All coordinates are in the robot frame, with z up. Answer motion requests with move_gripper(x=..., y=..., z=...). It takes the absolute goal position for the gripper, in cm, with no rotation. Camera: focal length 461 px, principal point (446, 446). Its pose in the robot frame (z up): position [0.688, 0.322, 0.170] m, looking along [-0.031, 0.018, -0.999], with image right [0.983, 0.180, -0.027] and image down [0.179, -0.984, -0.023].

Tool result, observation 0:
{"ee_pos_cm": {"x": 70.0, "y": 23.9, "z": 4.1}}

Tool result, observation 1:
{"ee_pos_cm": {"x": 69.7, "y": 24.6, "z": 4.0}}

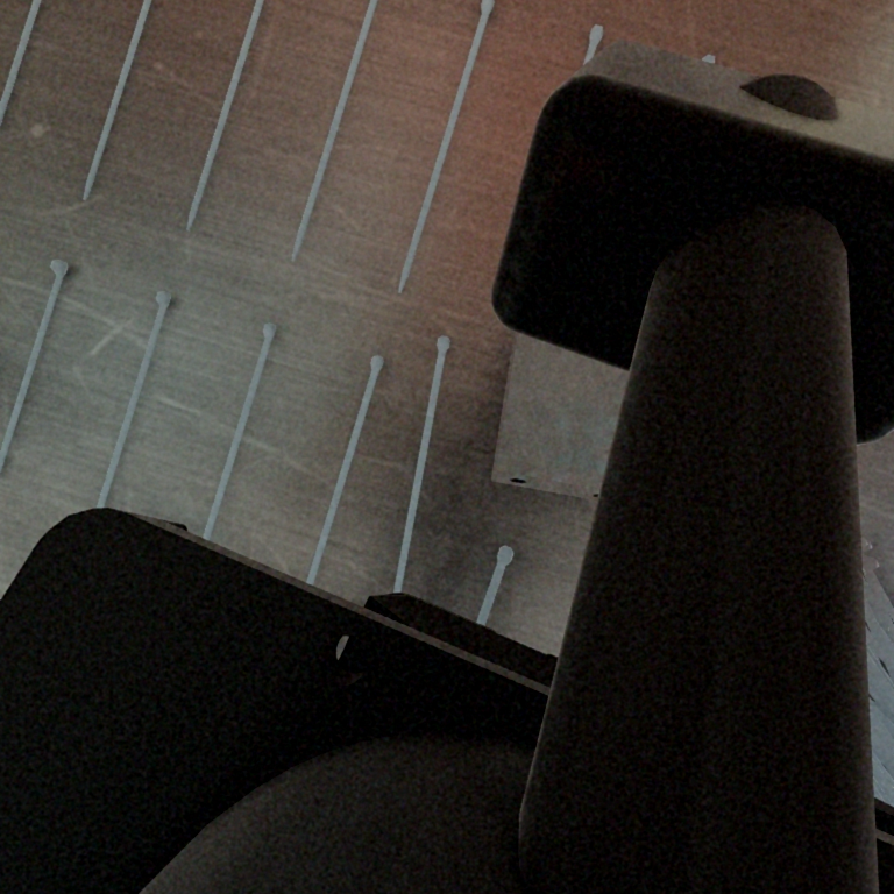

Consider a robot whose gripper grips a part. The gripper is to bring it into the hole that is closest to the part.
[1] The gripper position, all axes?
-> {"x": 69.7, "y": 24.6, "z": 4.0}
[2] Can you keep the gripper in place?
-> move_gripper(x=69.7, y=24.6, z=4.0)
